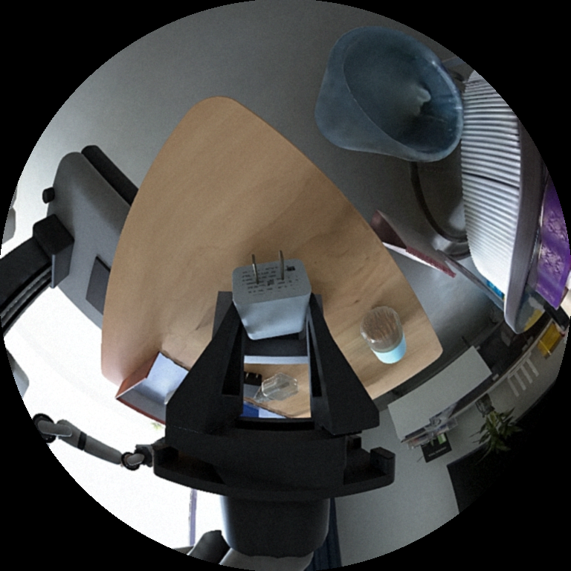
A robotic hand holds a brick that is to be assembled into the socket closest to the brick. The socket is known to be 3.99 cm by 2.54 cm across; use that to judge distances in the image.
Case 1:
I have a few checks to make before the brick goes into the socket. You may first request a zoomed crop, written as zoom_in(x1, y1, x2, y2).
zoom_in(220, 250, 340, 370)
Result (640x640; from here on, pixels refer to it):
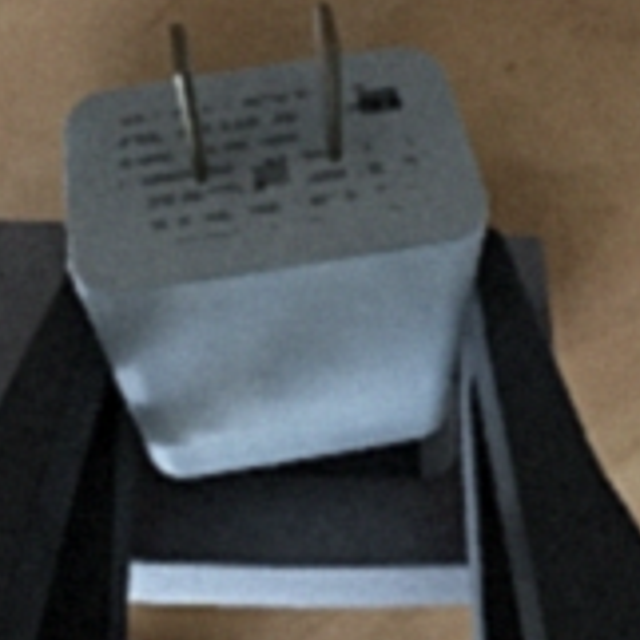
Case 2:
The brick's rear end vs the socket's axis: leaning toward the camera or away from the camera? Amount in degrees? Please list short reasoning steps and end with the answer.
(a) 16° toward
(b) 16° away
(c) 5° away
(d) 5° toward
Leading end at (289, 376)
50 mm back along its center line: (265, 145)
If it were straight, that would be at (310, 187)
The difference has a component of 37.8 px away from the camera
At about 9.23 px/mm, that's 37.8 / 9.23 = 4.1 mm
Its rear end leans asin(4.1 / 50) = 5° that way, so its leading end points toward the camera
=> c
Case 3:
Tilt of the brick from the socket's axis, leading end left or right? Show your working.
Leading end at (289, 376)
50 mm back along its center line: (265, 145)
If it were straight, that would be at (310, 187)
The difference has a component of 52.1 px left
At about 10.86 px/mm, that's 52.1 / 10.86 = 4.8 mm
Its rear end leans asin(4.8 / 50) = 6° that way, so its leading end points right
=> right
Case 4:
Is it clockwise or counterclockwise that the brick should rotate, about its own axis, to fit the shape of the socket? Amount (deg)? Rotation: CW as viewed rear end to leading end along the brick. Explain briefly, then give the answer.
Across its leading end, its midline runs from (145, 399) to (433, 351)
Matched to the socket, that would run from (144, 376) to (436, 373)
So it's rolled about 10° counterclockwise
=> clockwise, 10°
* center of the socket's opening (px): (312, 388)
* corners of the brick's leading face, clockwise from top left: (136, 320), (412, 275), (454, 433), (155, 484)
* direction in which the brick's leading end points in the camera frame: [0.00, 0.58, 0.81]
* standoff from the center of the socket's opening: 5.5 mm
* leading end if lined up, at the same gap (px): (314, 374)
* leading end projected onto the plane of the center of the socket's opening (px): (288, 389)
